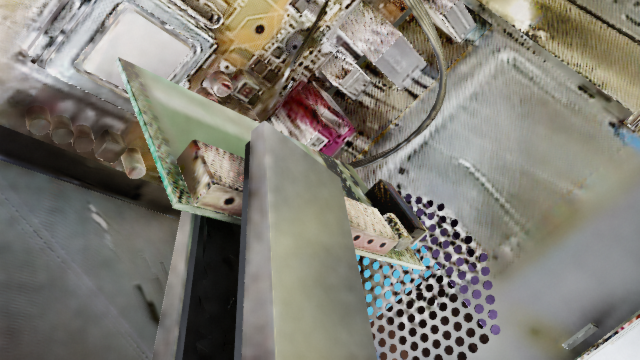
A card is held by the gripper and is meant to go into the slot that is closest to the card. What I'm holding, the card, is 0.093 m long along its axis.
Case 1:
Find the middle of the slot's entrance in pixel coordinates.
[450, 219]
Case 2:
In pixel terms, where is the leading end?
[392, 206]
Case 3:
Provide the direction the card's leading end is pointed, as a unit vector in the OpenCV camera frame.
[0.62, 0.25, 0.75]
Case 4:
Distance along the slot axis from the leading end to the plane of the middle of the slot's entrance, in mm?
66.3 mm
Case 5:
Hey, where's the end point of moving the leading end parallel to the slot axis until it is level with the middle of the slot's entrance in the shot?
[464, 249]
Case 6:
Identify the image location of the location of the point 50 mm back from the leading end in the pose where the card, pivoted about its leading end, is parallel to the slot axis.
[303, 154]
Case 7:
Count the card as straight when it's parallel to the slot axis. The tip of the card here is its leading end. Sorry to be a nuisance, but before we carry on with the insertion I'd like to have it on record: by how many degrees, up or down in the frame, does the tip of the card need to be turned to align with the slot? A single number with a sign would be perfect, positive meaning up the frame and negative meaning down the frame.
-3.3°
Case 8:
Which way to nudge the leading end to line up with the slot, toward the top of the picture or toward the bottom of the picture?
up
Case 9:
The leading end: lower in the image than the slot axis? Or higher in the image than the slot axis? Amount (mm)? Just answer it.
lower, 14.3 mm
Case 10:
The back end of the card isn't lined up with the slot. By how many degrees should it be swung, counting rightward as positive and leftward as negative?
+3.1°
